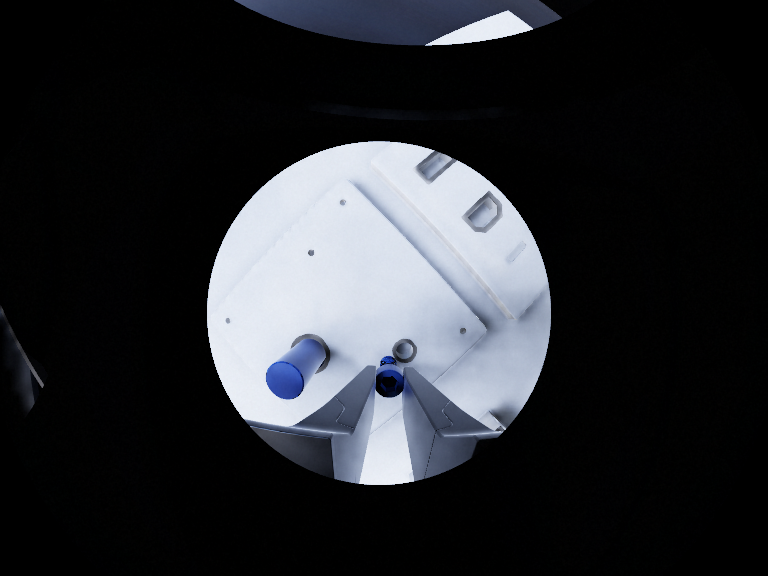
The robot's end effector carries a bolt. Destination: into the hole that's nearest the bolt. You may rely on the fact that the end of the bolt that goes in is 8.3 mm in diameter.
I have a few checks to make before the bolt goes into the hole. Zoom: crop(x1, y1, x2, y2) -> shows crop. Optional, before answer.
crop(340, 310, 440, 410)
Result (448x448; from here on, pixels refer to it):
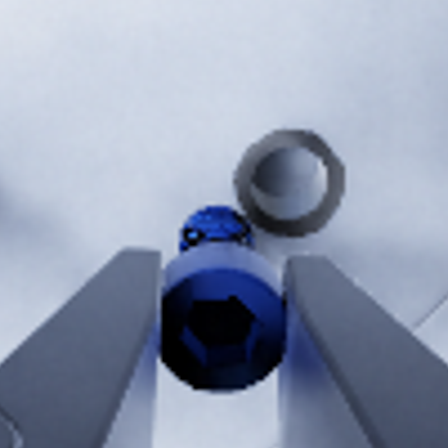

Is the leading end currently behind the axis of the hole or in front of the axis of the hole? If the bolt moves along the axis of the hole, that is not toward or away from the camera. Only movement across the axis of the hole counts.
Behind

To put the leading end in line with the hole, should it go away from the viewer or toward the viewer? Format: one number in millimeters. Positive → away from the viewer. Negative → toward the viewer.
-4.2

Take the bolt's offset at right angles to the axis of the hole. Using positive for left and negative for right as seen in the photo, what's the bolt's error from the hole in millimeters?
+9.5 mm

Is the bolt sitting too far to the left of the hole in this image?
Yes
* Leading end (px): (216, 238)
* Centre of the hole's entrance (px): (289, 183)
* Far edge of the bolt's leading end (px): (223, 271)
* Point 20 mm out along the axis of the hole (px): (307, 235)
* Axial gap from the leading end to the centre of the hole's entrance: 1.1 mm
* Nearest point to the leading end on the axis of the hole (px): (290, 186)
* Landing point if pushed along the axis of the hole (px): (216, 235)
